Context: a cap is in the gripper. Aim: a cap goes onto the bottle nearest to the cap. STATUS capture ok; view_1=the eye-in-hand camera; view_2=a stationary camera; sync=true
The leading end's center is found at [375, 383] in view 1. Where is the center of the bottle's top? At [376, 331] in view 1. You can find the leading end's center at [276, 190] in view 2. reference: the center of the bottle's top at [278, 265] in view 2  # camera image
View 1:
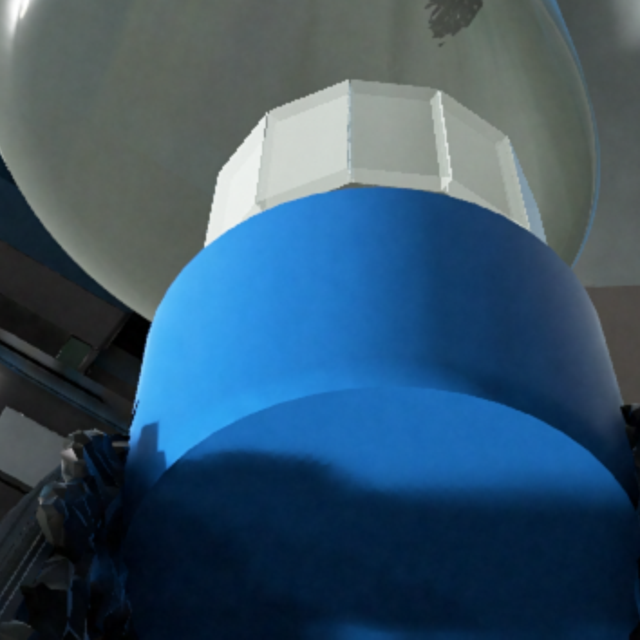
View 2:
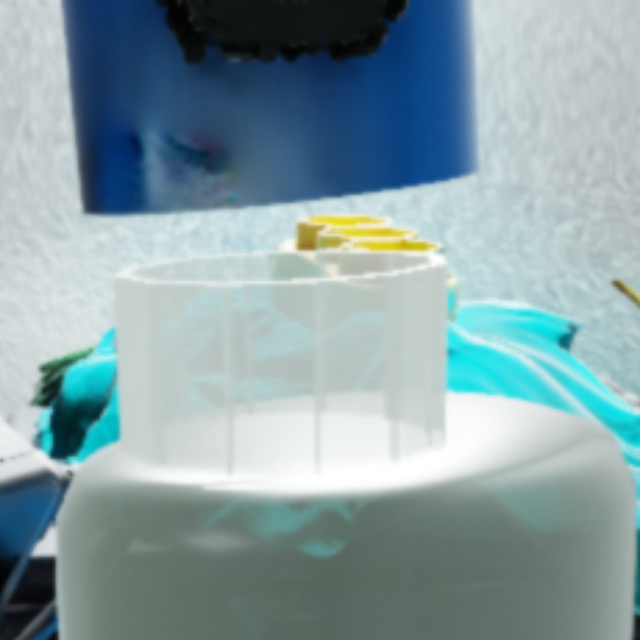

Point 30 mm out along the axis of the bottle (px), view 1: [384, 591]
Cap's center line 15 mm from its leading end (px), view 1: [381, 520]
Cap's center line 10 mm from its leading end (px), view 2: [268, 84]
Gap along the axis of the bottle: 7.3 mm
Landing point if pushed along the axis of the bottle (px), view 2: [277, 265]
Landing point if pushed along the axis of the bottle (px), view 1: [374, 332]
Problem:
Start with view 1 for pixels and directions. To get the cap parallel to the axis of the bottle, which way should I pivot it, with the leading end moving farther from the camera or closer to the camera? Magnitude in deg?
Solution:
3° farther
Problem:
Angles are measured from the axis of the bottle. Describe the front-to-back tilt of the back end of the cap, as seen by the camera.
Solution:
Leaning away from the camera
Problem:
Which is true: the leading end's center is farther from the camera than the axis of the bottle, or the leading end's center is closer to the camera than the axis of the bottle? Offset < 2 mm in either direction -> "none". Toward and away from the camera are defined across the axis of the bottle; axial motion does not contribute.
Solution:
none
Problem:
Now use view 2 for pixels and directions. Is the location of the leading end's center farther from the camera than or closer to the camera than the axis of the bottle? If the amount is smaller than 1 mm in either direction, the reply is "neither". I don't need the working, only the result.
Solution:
neither
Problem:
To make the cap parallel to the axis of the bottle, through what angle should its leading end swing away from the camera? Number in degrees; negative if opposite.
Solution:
-1
